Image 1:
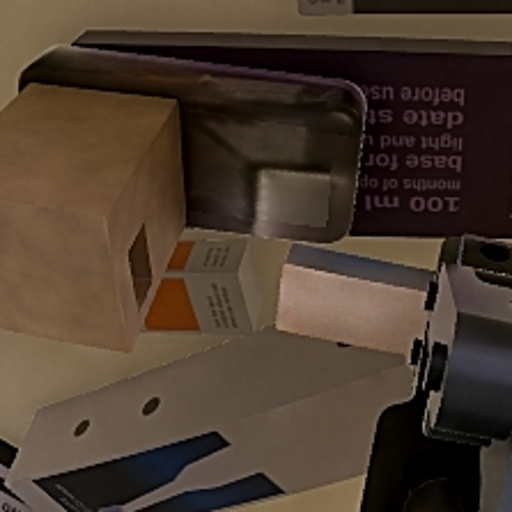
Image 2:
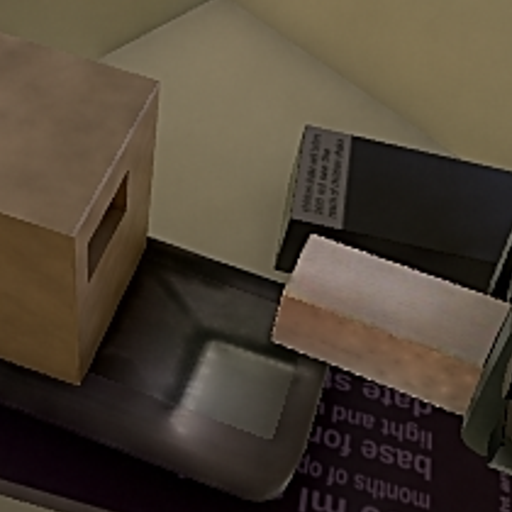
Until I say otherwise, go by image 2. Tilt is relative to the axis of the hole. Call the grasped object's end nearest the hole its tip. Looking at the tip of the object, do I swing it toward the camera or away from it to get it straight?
Toward
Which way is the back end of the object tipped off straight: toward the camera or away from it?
The back end is tipped toward the camera.
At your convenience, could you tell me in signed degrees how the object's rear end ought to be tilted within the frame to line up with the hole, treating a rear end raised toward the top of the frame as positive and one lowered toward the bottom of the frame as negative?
+2°
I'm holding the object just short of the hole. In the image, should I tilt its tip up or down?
Down
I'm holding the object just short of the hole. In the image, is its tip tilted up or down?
Up
